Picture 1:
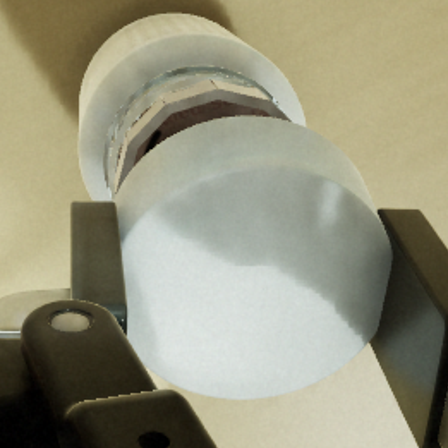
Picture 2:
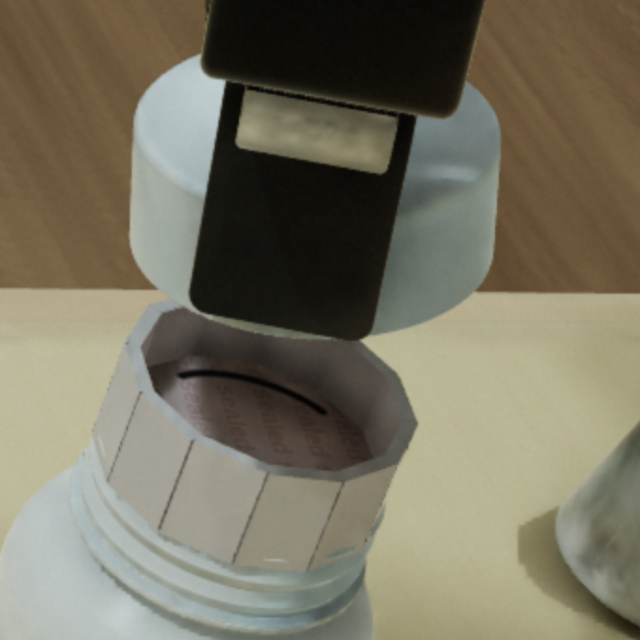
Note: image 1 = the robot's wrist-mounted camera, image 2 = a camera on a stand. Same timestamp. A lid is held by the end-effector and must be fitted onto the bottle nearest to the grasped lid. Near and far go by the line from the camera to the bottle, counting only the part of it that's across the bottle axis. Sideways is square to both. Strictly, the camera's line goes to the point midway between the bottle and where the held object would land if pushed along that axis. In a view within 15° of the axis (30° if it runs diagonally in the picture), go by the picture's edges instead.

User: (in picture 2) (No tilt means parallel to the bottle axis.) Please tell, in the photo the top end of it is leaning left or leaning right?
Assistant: left
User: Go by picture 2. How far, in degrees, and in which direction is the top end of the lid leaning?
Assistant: 15.5° to the left
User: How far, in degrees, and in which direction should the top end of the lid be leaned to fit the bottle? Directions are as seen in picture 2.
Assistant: 15.5° to the right
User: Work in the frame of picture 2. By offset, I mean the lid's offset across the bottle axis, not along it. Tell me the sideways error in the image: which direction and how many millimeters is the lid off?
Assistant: Left, 1.9 mm
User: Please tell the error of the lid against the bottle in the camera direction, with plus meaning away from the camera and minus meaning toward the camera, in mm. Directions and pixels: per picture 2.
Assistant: -0.8 mm
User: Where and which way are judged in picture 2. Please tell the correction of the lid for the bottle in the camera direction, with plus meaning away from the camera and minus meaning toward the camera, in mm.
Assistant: +0.8 mm
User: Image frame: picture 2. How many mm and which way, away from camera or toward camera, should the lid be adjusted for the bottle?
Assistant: 0.8 mm away from the camera.
